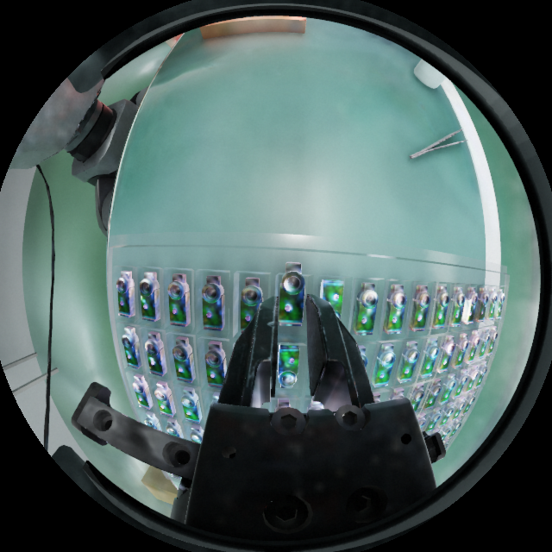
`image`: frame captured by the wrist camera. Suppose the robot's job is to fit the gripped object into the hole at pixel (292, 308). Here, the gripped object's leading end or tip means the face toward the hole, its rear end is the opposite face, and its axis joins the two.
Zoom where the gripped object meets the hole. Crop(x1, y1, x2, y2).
crop(220, 210, 390, 380)
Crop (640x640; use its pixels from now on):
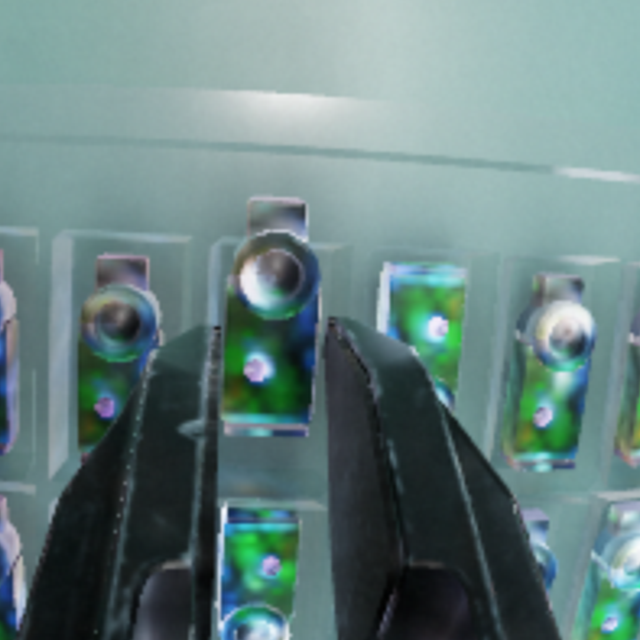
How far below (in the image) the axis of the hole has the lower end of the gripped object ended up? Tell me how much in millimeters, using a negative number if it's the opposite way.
-10
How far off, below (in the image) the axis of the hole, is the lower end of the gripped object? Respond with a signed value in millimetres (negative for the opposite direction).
-10
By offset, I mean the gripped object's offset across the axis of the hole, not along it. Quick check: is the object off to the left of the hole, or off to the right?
It's off to the left.
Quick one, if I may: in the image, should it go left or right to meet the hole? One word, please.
right
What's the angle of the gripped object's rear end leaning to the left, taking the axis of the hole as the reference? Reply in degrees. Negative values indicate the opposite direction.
1
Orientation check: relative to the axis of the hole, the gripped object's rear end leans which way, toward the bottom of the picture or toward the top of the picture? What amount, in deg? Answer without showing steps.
5 degrees down
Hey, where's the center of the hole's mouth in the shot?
(274,372)
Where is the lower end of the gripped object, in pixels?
(270,310)
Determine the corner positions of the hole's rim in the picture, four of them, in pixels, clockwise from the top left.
(210,235), (353,243), (332,496), (197,492)
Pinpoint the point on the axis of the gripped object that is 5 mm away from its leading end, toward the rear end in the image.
(272,318)
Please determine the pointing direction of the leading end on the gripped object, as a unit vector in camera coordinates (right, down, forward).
[0.02, -0.15, 0.99]
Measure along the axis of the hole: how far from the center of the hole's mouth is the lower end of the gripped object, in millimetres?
Hard to tell when looking along the axis: roughly 0 to 9 mm. A side view would help.
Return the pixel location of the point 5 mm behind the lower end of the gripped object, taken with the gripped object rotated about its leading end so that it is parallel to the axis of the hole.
(272,315)
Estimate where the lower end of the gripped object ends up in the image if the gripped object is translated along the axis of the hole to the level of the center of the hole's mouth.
(267,305)
